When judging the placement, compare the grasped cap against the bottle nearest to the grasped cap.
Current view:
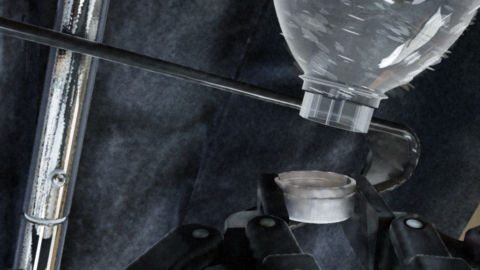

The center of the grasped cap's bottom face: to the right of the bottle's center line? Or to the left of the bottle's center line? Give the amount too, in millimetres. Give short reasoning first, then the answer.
Leading end at (314, 178), bottle at (332, 123)
Gap along the axis ≈ 20.8 mm
Pushed straight on, it lands at (330, 121)
Its miss has a component of 2.6 px to the left
Scale that way ≈ 3.0 px/mm
Offset = 2.6 / 3.0 = 0.9 mm
Final answer: left, 0.9 mm
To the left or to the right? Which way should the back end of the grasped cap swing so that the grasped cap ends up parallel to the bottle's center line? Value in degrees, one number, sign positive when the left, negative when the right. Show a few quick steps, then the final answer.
Leading end at (314, 178)
10 mm back along its center line: (313, 206)
If it were straight, that would be at (307, 205)
The difference has a component of 6.4 px to the right
At about 2.87 px/mm, that's 6.4 / 2.87 = 2.2 mm
Its back end leans asin(2.2 / 10) = 13° that way, so its leading end points to the left
Final answer: 13
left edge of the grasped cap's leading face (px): (274, 176)
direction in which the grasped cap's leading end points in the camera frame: [0.01, -0.99, -0.13]
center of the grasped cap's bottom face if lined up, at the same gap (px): (316, 182)
